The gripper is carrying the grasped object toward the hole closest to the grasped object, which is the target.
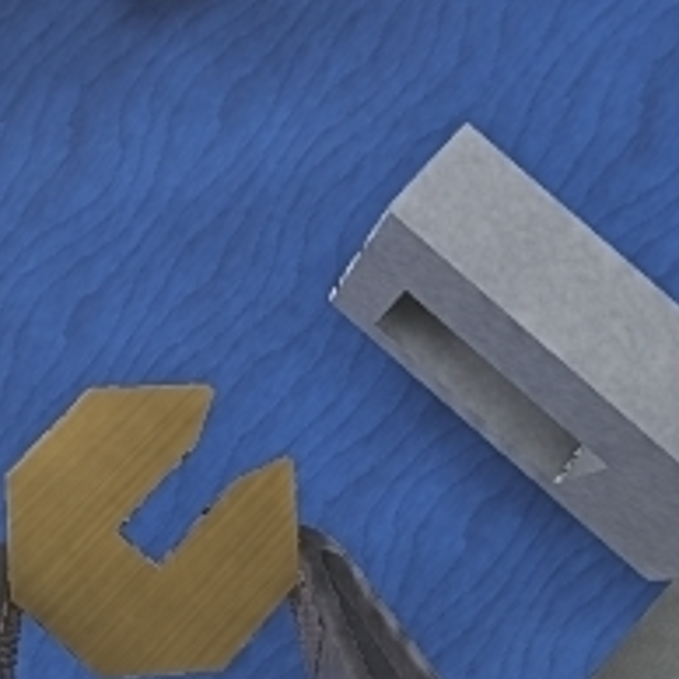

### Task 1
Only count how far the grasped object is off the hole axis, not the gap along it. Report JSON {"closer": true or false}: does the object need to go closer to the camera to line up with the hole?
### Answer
{"closer": false}

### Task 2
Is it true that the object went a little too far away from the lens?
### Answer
No

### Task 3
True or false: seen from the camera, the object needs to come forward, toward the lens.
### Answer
False

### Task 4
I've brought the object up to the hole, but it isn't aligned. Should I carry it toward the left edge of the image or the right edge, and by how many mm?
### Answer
The right edge, 27 mm

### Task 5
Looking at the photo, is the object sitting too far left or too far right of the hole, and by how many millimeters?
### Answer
Too far left, 27 mm

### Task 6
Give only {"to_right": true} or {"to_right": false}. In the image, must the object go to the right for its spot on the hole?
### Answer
{"to_right": true}

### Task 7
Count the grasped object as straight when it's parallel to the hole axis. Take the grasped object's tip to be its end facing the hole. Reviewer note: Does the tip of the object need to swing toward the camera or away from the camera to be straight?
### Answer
The tip needs to swing 5.2° away from the camera.

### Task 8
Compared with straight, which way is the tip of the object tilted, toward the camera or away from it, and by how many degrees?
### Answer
Toward the camera, 5.2°

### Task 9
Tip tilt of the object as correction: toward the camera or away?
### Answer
As correction, the tip should be tilted 5.2° away from the camera.
